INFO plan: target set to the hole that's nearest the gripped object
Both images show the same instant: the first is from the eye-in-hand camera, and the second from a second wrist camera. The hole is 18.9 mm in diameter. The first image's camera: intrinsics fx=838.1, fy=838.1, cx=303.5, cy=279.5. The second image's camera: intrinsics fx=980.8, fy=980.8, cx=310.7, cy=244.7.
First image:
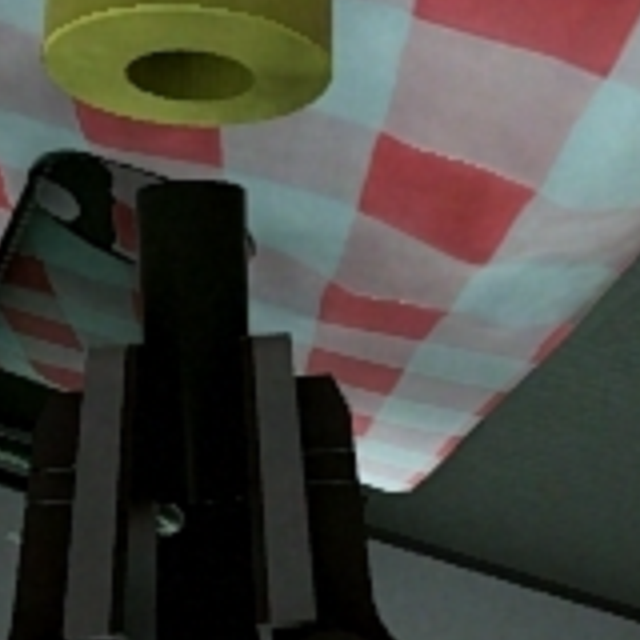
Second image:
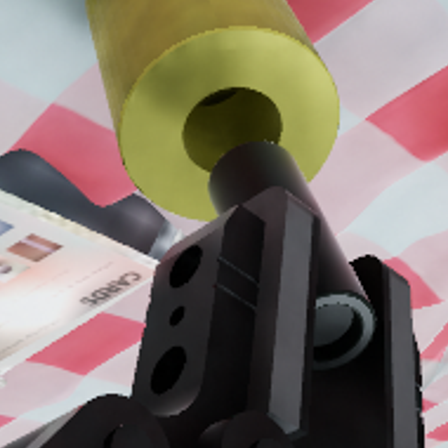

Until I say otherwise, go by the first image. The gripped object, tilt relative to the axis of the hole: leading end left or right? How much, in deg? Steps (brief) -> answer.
Leading end at [190, 190]
30 mm back along its center line: [199, 399]
If it were straight, that would be at [184, 400]
The difference has a component of 14.9 px right
At about 7.19 px/mm, that's 14.9 / 7.19 = 2.1 mm
Its rear end leans asin(2.1 / 30) = 4° that way, so its leading end points left
=> 4° left

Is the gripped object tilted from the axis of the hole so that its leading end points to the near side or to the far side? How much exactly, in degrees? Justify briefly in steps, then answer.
If it were straight, the gripped object would be seen about 75° from end-on
It's seen about 79° from end-on
Its rear end leans 79 - 75 = 4° to the far side, so its leading end points to the near side
=> 4° to the near side
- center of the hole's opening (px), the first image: [190, 77]
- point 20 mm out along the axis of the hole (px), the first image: [186, 209]
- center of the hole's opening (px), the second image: [232, 132]
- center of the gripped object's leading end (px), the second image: [253, 182]
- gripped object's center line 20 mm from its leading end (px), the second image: [284, 243]
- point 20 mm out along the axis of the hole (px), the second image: [258, 193]
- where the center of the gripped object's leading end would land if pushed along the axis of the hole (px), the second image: [232, 130]
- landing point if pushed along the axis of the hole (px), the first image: [193, 78]
